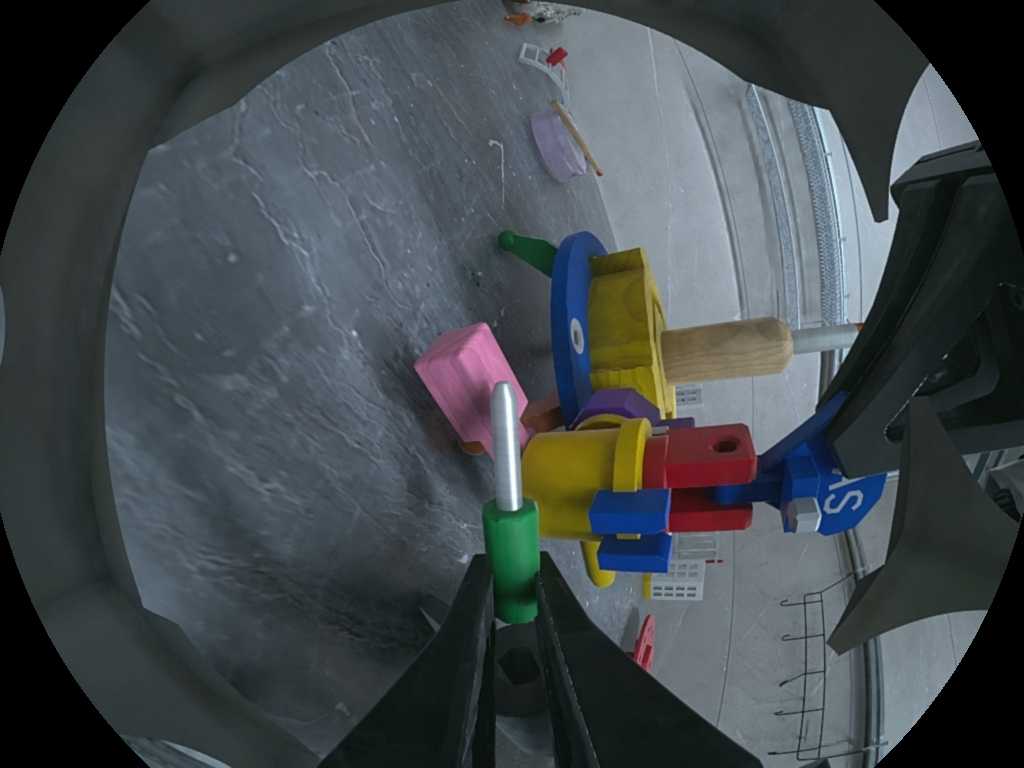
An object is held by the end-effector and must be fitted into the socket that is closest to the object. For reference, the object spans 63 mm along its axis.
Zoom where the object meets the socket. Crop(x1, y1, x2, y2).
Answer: crop(350, 390, 680, 720)
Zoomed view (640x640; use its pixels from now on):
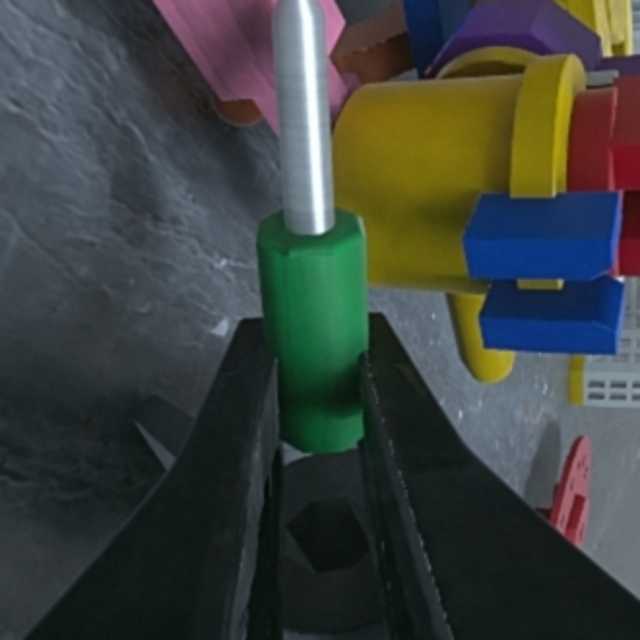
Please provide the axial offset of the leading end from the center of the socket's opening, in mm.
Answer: 27.8 mm
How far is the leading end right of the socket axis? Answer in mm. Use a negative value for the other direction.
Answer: 6.3
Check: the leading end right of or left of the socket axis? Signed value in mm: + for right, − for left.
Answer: 6.3
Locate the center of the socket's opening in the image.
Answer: (330, 533)
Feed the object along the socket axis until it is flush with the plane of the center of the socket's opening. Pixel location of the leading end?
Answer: (365, 519)
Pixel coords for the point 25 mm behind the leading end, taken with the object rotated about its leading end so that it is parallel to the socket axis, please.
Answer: (269, 305)
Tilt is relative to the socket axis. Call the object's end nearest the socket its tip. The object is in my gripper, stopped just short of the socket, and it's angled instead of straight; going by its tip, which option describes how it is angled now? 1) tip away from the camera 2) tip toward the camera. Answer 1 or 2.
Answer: 2
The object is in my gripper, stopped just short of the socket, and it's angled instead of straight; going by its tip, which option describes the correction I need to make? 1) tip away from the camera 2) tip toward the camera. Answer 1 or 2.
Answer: 1
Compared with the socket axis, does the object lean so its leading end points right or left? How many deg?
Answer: Left, 14°
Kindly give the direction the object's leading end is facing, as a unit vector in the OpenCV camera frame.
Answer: [0.05, 0.99, 0.13]
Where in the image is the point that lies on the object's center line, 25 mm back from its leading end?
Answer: (313, 284)
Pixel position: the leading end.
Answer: (322, 427)
